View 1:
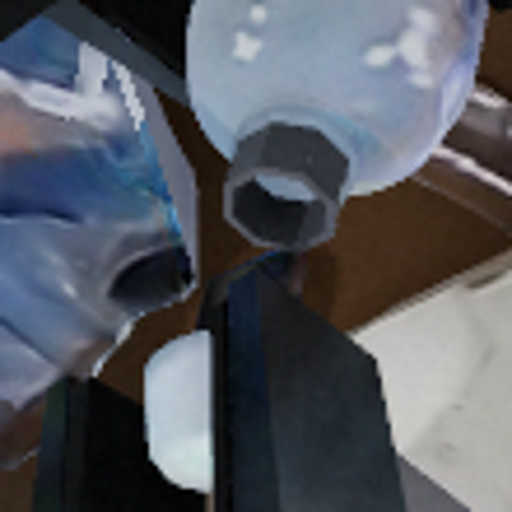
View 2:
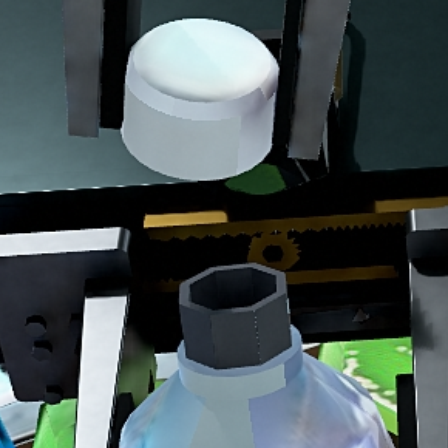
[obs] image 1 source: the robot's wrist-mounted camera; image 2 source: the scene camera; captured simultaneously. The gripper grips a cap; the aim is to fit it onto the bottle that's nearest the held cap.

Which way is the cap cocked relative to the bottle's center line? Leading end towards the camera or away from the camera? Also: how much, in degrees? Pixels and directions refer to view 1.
3 degrees towards

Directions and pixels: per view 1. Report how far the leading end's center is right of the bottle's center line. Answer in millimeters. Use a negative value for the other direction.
-0.1

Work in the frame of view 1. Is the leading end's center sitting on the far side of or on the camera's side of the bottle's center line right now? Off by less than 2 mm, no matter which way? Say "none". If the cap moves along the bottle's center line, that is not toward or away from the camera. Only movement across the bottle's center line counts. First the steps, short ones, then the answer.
View 1: leading end at [228, 370], bottle at [278, 212]
View 2: leading end at [198, 130], bottle at [232, 288]
Let g be the gap along the axis, d the offset away from view 1's camera, and s the offset to the right in view 1
s ≈ -0.1 mm
In view 1 it looks 21.3 mm out along the axis: 0.73 g + 0.68 d = 21.3
In view 2 it looks 23.2 mm out along the axis: 0.89 g - 0.24 d - 0.38 s = 23.2
Solving: g = 26.7 mm, d = 2.6 mm
Answer: Far side

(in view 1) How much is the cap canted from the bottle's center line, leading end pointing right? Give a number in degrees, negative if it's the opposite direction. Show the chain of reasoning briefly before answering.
Leading end at [228, 370]
10 mm back along its center line: [236, 440]
If it were straight, that would be at [209, 434]
The difference has a component of 27.5 px right
At about 8.03 px/mm, that's 27.5 / 8.03 = 3.4 mm
Its back end leans asin(3.4 / 10) = 20° that way, so its leading end points left
Answer: -20
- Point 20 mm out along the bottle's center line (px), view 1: [245, 320]
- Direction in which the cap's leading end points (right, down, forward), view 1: [-0.06, -0.87, 0.50]
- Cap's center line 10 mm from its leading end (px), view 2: [201, 76]
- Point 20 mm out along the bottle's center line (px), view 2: [218, 167]
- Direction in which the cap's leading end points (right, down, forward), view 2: [-0.14, 0.76, 0.64]
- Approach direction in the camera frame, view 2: [0.05, 0.92, 0.39]
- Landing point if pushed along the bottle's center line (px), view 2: [218, 293]
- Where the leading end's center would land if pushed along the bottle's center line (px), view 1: [274, 223]

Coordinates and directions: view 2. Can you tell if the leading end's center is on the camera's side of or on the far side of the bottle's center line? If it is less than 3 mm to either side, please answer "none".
none

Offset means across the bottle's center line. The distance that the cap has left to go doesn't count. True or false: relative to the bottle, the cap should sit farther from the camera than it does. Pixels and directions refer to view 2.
True
